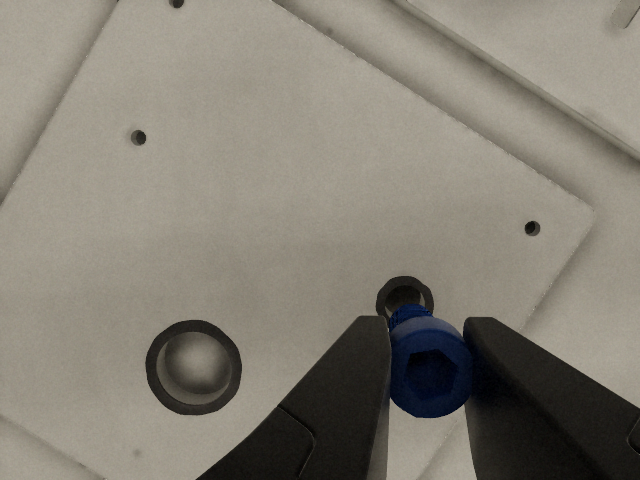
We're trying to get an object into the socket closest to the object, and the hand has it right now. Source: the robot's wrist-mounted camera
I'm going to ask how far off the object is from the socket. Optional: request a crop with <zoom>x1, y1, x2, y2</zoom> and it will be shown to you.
<zoom>310, 240, 480, 410</zoom>
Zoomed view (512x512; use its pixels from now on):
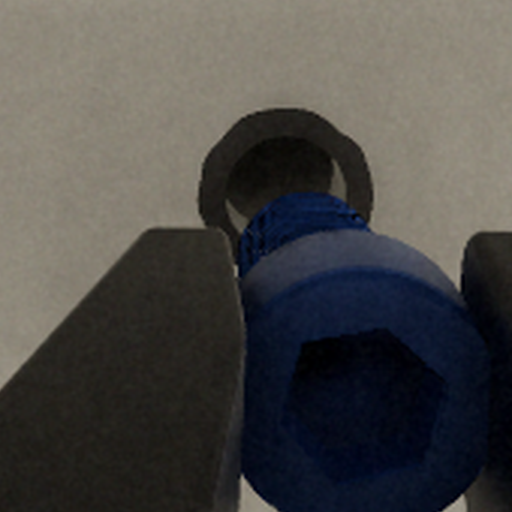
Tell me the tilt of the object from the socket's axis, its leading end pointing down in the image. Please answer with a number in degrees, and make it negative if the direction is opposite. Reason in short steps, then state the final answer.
Leading end at (305, 258)
20 mm back along its center line: (341, 352)
If it were straight, that would be at (340, 352)
The difference has a component of 0.3 px down in the image
At about 19.85 px/mm, that's 0.3 / 19.85 = 0.0 mm
Its rear end leans asin(0.0 / 20) = 0° that way
Final answer: 0
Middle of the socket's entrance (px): (285, 195)
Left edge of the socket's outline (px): (224, 195)
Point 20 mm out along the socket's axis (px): (309, 259)
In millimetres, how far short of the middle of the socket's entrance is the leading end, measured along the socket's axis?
Unclear when looking along the axis: roughly 20 to 38 mm. A look from the side would help.
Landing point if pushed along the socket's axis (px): (265, 151)
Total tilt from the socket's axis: 0°
